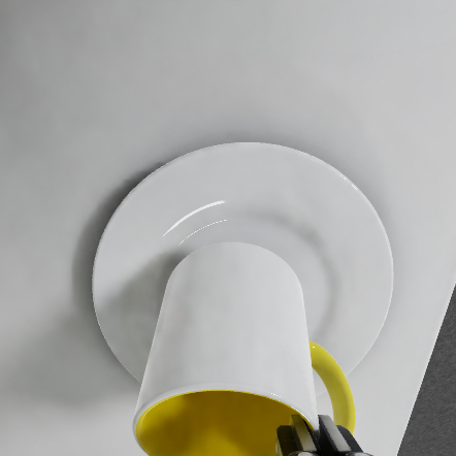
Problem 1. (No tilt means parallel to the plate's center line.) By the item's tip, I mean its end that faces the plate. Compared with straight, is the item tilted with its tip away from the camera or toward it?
It's tilted with its tip toward the camera.
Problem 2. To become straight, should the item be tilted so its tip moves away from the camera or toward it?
It should be tilted so its tip moves away from the camera.
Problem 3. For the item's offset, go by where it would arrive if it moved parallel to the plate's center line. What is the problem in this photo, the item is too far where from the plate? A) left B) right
A
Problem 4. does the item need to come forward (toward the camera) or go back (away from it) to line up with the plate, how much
back, 14.9 mm
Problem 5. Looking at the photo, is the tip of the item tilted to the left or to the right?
To the right.
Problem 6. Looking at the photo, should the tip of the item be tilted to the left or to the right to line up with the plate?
To the left.
